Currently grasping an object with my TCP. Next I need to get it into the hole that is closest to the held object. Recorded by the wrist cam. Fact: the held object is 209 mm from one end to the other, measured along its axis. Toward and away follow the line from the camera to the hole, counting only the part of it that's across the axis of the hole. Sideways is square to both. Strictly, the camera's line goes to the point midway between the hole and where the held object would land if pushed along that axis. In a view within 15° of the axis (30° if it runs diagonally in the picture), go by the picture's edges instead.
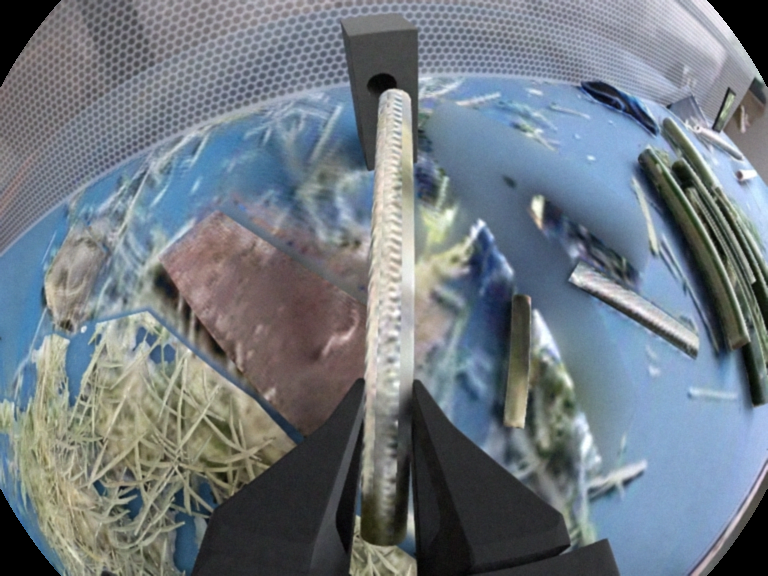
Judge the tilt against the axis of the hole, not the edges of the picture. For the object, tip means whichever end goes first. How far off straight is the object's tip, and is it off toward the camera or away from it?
4.7°, toward the camera
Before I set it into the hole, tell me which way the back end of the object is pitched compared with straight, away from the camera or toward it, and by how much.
Away from the camera by 4.7°
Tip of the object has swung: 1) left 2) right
2
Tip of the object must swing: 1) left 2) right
1
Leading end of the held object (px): (395, 100)
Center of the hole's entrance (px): (382, 86)
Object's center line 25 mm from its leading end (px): (394, 129)
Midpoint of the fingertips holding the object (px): (388, 390)
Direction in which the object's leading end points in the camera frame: [0.03, -0.96, 0.28]
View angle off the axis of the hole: 26.7°
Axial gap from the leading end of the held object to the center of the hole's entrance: 23 mm
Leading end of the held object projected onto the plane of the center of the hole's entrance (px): (386, 85)
